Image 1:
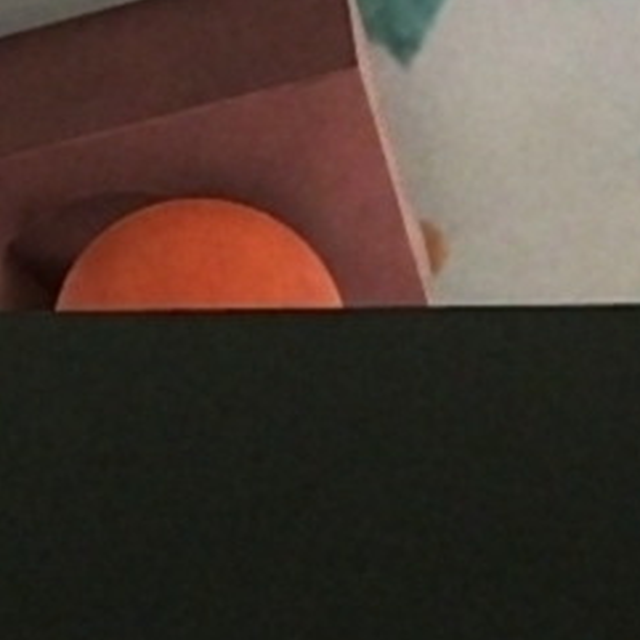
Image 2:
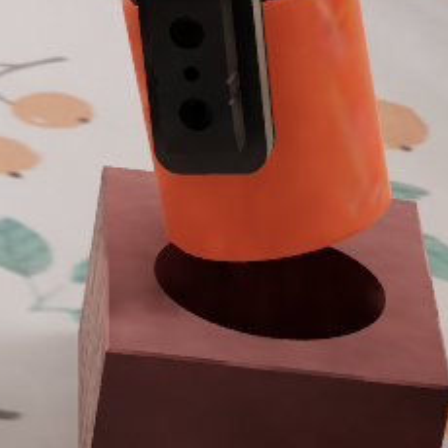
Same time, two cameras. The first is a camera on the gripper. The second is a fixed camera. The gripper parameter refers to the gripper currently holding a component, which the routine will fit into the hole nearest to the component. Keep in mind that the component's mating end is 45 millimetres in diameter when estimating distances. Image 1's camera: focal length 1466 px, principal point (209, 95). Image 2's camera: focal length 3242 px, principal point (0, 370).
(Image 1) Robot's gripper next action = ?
Tilt the component's tail end 19° away from the camera, pivoting on its leading end. Move the component 10 mm left and 3 mm away from the camera. Then push it straight in.
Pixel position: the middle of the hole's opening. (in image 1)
(134, 313)
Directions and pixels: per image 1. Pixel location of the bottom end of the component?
(200, 341)
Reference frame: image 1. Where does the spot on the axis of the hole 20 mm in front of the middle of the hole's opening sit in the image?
(126, 402)
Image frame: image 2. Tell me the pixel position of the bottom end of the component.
(279, 217)
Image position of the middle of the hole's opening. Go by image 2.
(269, 282)
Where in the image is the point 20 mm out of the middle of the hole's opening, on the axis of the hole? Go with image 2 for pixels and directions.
(286, 192)
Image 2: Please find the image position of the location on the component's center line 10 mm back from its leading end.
(271, 170)
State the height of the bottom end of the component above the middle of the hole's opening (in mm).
9
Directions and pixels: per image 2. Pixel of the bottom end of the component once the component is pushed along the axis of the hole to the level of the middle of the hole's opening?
(272, 257)
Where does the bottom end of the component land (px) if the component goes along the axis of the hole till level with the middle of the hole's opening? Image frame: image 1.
(201, 302)
